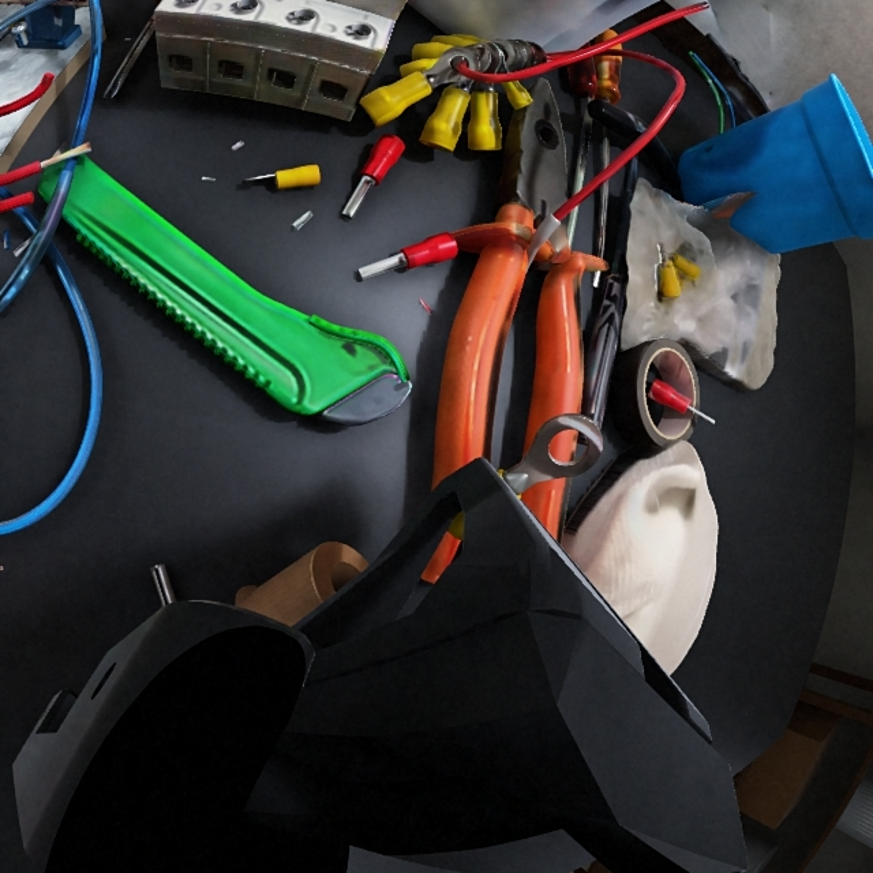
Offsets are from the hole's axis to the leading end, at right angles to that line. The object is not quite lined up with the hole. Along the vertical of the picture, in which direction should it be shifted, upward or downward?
Downward

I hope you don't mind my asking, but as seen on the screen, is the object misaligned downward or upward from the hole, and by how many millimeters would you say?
Upward, 1 mm

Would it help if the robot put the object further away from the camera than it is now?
No

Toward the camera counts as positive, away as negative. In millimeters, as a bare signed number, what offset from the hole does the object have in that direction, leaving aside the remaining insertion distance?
-10

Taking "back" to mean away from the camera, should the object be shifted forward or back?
forward

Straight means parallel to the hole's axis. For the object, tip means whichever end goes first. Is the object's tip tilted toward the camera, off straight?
No.

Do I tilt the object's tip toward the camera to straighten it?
Yes.
